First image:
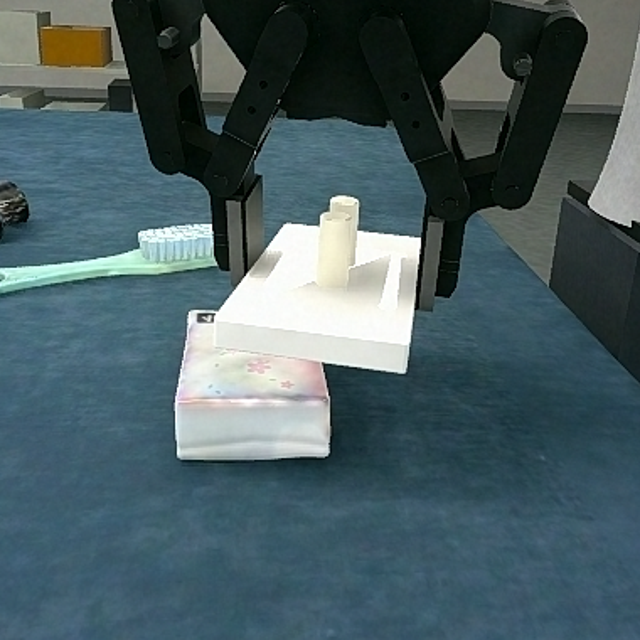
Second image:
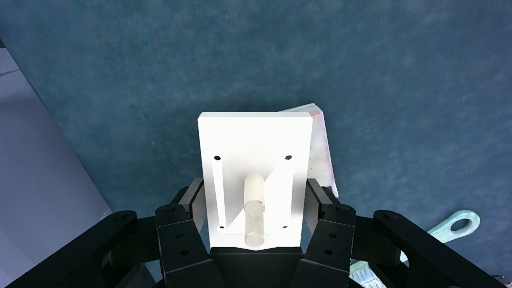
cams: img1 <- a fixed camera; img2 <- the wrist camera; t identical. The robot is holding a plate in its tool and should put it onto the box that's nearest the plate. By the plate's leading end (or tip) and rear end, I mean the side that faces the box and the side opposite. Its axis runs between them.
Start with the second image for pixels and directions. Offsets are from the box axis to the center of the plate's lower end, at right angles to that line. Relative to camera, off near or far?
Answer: Near
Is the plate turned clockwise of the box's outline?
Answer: Yes.
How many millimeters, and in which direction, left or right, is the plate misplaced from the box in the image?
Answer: 29.8 mm, left
